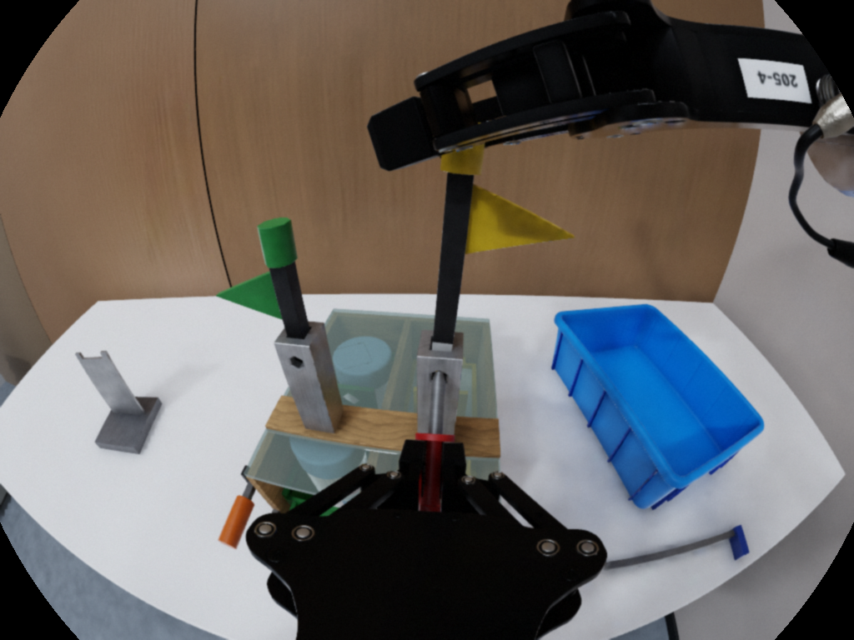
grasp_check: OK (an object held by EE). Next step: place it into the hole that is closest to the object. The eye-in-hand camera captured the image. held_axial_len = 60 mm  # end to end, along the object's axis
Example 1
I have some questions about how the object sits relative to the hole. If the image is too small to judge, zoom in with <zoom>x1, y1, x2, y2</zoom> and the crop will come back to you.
<zoom>390, 310, 510, 430</zoom>
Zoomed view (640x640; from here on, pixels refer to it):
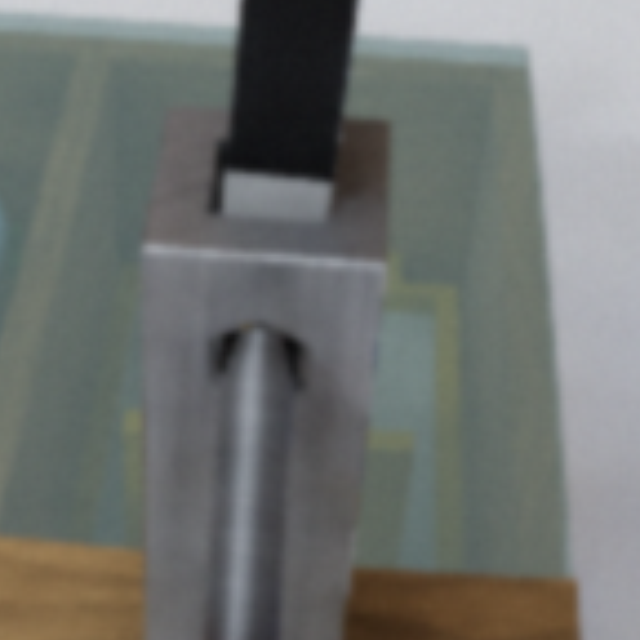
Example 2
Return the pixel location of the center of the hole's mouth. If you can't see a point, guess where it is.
(258, 362)
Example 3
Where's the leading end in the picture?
(260, 329)
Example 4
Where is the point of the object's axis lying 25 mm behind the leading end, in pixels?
(241, 636)
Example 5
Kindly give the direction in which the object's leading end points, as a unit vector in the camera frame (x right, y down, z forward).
[0.07, -0.93, 0.35]
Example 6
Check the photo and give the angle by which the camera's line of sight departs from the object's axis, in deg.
78 deg
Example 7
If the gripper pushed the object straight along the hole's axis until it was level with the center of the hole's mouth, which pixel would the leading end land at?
(263, 305)
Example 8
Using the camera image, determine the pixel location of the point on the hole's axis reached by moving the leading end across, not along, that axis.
(255, 385)
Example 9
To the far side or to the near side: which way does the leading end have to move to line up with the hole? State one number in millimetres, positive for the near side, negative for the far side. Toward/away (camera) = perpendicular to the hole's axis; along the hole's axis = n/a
-6.6
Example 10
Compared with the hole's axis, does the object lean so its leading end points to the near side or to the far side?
near side
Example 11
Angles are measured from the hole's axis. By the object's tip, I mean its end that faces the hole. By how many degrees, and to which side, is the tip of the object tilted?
3° to the left
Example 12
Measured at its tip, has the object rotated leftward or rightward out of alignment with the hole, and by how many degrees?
Leftward, 3°
